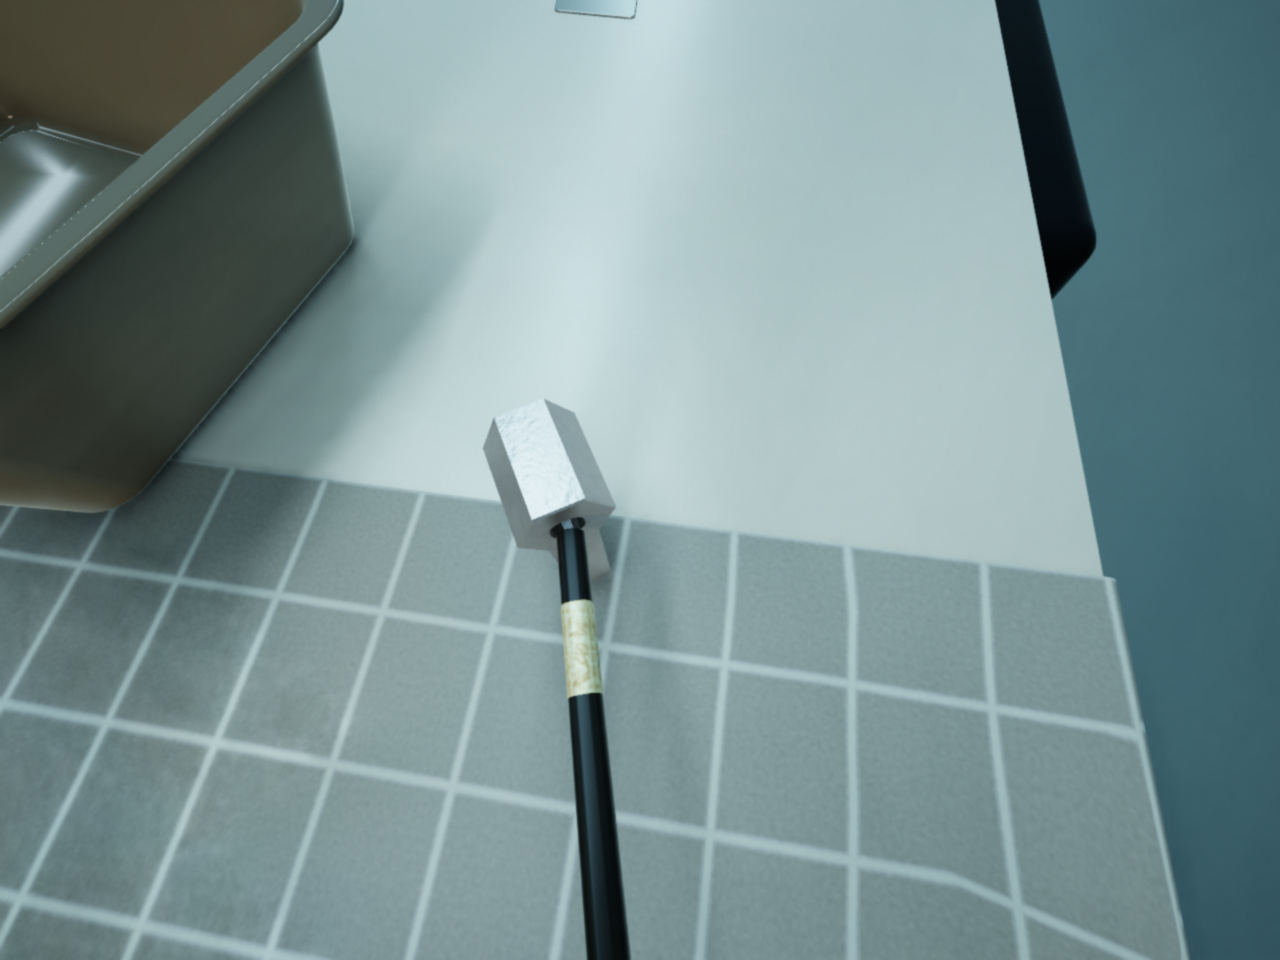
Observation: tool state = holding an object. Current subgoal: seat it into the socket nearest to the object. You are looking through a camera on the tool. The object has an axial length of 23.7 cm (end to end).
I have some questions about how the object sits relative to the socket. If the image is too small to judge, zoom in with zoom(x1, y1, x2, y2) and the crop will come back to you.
zoom(500, 510, 650, 660)
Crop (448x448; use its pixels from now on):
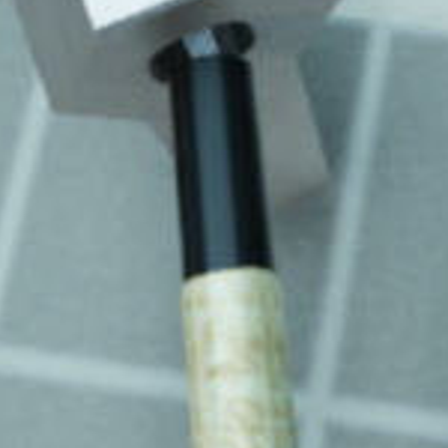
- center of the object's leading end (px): (211, 70)
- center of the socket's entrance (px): (202, 52)
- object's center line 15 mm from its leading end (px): (227, 238)
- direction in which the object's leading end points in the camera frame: [-0.15, -0.84, 0.52]
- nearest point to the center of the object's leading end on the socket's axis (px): (213, 81)
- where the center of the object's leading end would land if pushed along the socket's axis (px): (200, 40)

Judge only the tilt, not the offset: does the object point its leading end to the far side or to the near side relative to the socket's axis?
far side

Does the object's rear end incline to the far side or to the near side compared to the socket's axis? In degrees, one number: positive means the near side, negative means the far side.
7

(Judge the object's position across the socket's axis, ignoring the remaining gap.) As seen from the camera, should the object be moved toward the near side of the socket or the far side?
far

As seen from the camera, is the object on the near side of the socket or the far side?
near

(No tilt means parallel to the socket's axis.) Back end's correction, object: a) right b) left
a

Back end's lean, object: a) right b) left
b
